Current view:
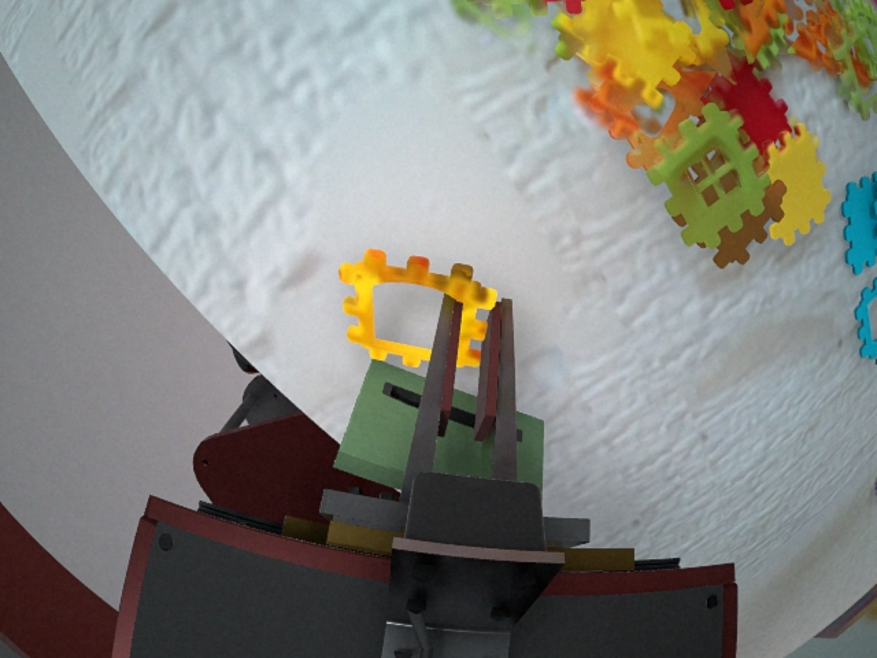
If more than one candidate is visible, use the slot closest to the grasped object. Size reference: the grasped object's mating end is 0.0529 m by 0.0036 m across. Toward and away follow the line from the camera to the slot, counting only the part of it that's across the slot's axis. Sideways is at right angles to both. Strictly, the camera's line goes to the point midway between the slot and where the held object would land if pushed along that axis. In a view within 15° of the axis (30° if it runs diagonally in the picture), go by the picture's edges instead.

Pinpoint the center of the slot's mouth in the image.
[455, 414]

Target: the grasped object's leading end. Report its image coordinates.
[411, 364]

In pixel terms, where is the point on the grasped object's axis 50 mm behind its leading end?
[416, 268]

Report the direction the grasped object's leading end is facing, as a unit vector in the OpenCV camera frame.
[-0.08, 0.67, 0.73]

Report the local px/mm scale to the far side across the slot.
1.9

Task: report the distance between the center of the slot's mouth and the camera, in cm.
17.4 cm

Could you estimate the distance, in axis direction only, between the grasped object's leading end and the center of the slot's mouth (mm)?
6 mm

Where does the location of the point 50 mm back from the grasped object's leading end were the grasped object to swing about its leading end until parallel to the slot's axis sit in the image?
[459, 273]

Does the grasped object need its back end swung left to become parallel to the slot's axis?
no

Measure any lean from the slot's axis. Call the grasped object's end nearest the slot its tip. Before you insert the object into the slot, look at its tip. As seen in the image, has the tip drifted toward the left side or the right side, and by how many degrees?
The right side, 14.2 degrees

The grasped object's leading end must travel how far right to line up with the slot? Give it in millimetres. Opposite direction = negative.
26

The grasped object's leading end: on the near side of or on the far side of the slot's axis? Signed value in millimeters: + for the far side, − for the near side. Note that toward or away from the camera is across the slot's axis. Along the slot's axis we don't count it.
5

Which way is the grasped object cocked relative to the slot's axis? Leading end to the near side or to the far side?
far side

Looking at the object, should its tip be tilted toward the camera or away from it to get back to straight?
toward
